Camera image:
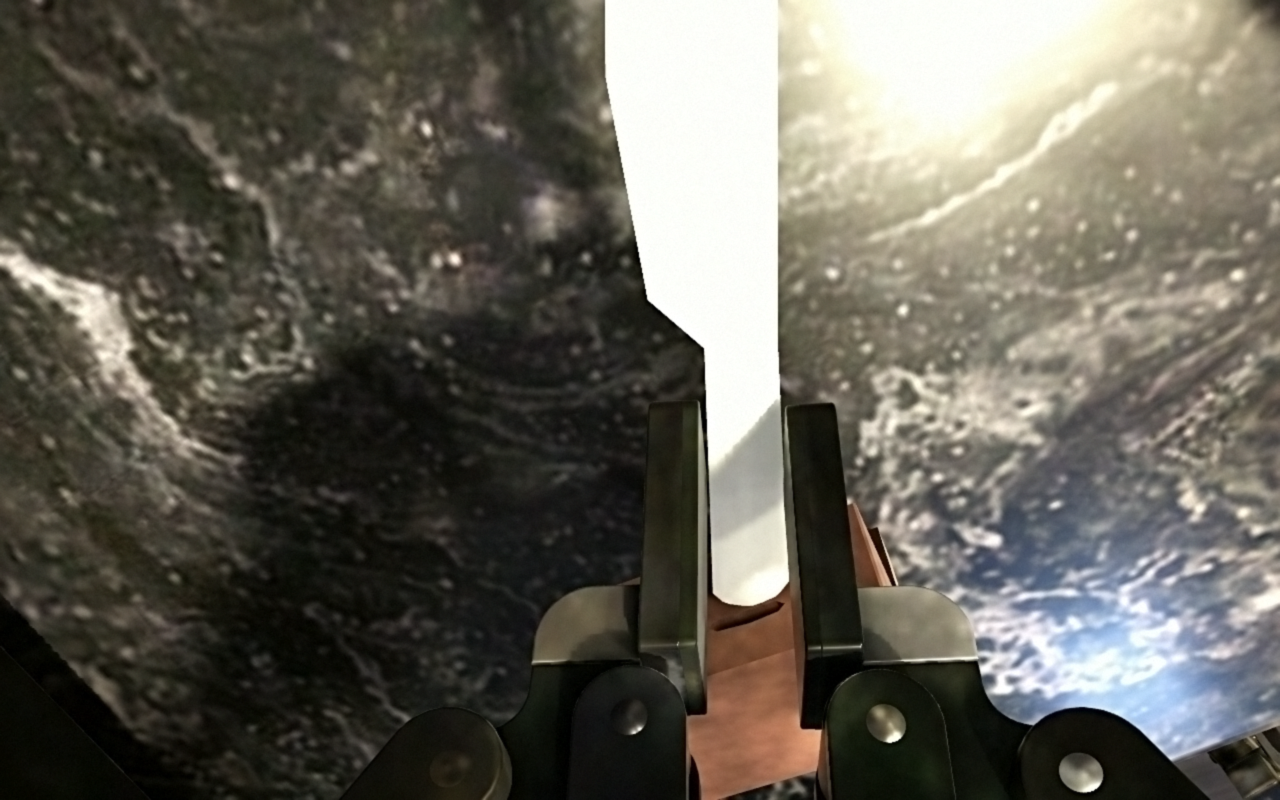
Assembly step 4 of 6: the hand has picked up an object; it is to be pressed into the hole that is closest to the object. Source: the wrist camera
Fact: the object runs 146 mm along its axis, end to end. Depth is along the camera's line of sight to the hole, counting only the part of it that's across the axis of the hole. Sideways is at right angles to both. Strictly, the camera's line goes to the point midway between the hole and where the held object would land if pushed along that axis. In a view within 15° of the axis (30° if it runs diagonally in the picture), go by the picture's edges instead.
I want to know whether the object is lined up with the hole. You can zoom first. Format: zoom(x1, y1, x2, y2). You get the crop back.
zoom(580, 390, 880, 690)
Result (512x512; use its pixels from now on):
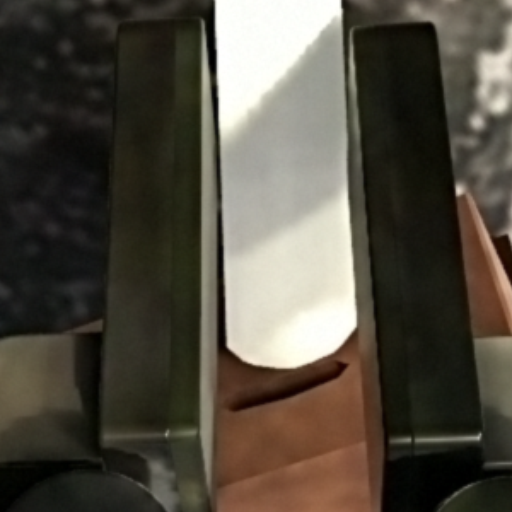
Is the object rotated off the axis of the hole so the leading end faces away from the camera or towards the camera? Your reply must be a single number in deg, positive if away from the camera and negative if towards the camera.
12
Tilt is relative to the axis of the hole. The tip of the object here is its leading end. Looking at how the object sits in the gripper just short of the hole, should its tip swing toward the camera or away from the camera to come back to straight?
Its tip should swing 12° toward the camera.
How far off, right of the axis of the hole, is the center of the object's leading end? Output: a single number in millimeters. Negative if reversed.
2
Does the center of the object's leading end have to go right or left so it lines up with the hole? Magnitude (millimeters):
left, 2 mm
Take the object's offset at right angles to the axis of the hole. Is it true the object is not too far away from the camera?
No
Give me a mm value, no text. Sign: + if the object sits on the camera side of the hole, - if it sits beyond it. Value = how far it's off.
-1
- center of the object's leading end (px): (295, 360)
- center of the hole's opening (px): (284, 387)
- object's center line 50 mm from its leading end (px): (268, 72)
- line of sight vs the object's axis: 27°
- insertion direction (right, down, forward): [0.39, 0.64, 0.66]
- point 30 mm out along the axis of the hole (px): (176, 221)
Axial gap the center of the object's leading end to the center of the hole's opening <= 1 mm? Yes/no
yes
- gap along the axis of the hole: 1 mm
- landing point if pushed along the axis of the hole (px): (297, 365)
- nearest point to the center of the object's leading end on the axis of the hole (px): (281, 383)
